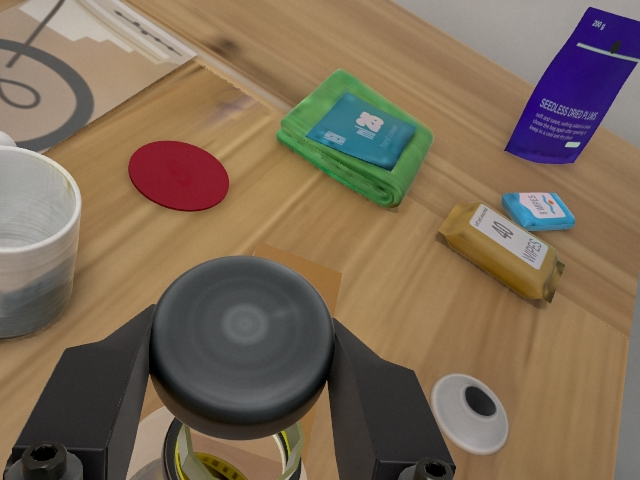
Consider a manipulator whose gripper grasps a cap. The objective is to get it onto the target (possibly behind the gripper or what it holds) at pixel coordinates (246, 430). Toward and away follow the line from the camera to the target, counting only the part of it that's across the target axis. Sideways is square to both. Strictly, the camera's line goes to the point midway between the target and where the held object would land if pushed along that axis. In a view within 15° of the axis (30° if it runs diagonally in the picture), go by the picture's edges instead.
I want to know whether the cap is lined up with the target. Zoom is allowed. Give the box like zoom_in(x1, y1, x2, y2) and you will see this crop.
zoom_in(50, 140, 390, 480)
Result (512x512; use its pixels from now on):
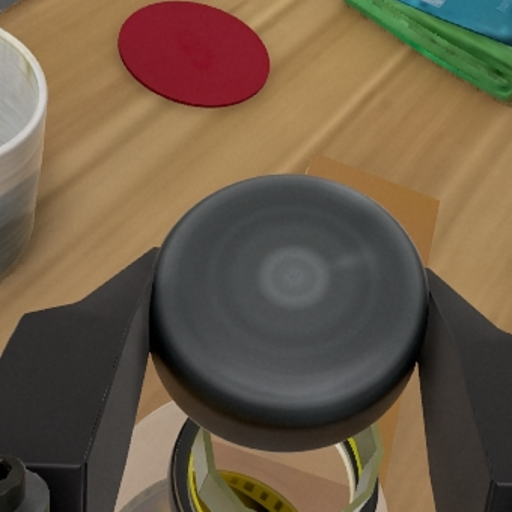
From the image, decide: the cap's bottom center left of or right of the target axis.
Left
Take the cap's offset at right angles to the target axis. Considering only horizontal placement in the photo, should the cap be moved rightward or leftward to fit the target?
It should be moved rightward.
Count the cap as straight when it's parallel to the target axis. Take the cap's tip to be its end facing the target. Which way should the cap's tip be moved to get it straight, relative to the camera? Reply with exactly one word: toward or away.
toward
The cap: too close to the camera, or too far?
Too close
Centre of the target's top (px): (295, 438)
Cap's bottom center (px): (287, 320)
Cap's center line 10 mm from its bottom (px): (292, 288)
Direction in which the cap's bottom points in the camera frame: [-0.17, 0.61, 0.78]
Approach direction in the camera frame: [-0.34, 0.65, 0.67]
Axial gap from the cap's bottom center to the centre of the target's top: 42 mm
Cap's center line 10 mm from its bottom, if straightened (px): (305, 284)
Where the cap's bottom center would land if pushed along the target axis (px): (228, 444)
